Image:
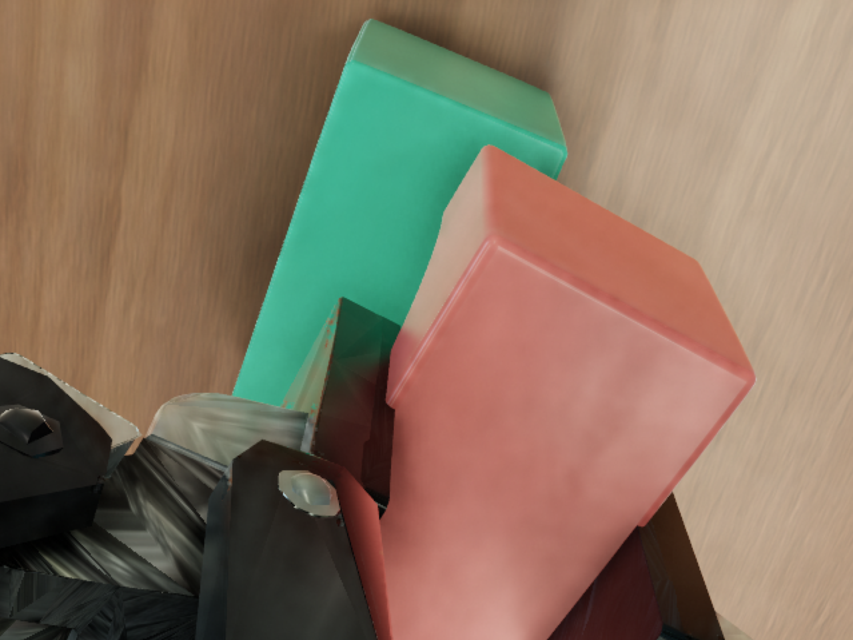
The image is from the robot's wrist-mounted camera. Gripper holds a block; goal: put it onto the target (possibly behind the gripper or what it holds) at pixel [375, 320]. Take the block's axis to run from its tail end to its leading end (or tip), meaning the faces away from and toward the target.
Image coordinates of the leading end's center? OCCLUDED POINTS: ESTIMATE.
(465, 403)

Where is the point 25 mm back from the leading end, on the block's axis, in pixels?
(466, 524)

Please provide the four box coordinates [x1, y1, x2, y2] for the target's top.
[204, 57, 573, 528]

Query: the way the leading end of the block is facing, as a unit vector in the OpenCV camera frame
[-0.02, -0.48, 0.87]

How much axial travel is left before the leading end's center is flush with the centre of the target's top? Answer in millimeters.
9.9 mm

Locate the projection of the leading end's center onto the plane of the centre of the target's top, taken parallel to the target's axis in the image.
(465, 365)

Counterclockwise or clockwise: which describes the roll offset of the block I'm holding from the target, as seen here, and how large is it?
Clockwise, 8°.

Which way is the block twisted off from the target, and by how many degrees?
Clockwise, 8°

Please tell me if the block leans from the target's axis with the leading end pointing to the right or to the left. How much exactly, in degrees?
0°

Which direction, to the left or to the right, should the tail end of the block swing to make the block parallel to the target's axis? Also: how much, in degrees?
0°

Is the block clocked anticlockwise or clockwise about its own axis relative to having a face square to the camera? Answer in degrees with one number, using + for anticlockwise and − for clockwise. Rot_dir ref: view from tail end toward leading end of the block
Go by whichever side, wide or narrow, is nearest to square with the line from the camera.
-30

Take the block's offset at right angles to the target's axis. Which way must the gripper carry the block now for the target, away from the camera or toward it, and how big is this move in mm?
Toward the camera, 5.7 mm.

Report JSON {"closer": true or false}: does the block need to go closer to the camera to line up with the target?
{"closer": true}
